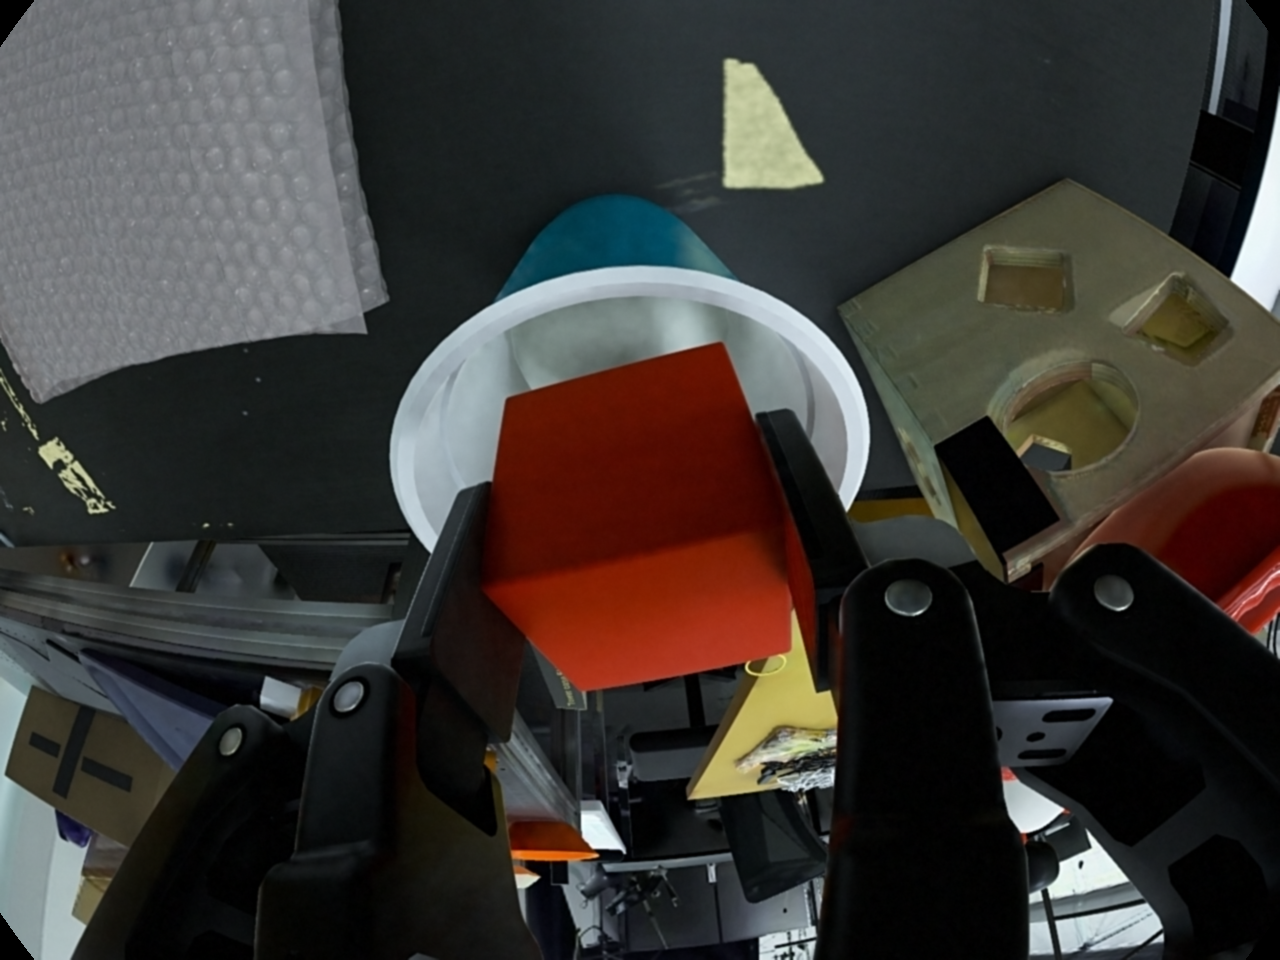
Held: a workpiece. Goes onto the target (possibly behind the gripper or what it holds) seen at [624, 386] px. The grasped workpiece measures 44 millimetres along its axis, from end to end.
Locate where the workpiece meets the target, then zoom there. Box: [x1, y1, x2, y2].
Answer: [380, 180, 880, 680]
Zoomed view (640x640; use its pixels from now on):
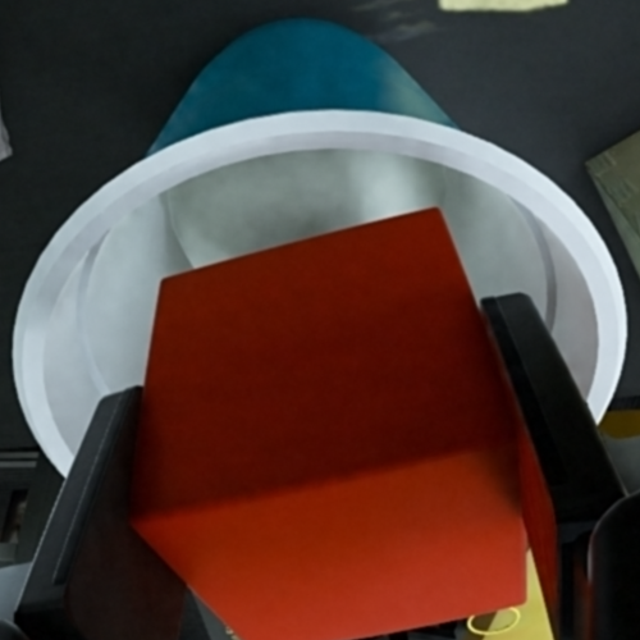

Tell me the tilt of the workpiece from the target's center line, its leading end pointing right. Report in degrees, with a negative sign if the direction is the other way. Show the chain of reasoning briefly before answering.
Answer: Leading end at (331, 341)
30 mm back along its center line: (348, 488)
If it were straight, that would be at (346, 485)
The difference has a component of 1.9 px right
At about 7.21 px/mm, that's 1.9 / 7.21 = 0.3 mm
Its tail end leans asin(0.3 / 30) = 1° that way, so its leading end points left
Answer: -1

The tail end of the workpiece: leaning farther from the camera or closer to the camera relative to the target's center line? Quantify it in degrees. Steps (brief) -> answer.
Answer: If it were straight, the workpiece would be seen about 42° from end-on
It's seen about 43° from end-on
Its tail end leans 43 - 42 = 1° farther from the camera, so its leading end points closer to the camera
Answer: 1 degree farther

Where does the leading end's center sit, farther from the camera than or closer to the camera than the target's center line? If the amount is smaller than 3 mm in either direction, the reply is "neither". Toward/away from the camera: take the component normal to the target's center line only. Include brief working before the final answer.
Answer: Leading end at (331, 341), target at (313, 264)
Gap along the axis ≈ 29.0 mm
Pushed straight on, it lands at (320, 246)
Its miss has a component of 17.2 px closer to the camera
Scale that way ≈ 4.05 px/mm
Offset = 17.2 / 4.05 = 4.2 mm
Answer: closer

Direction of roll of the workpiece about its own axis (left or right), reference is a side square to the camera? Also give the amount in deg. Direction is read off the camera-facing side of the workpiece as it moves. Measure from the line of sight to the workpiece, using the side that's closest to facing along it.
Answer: 9 degrees left

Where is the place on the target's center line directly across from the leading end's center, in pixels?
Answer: (322, 361)
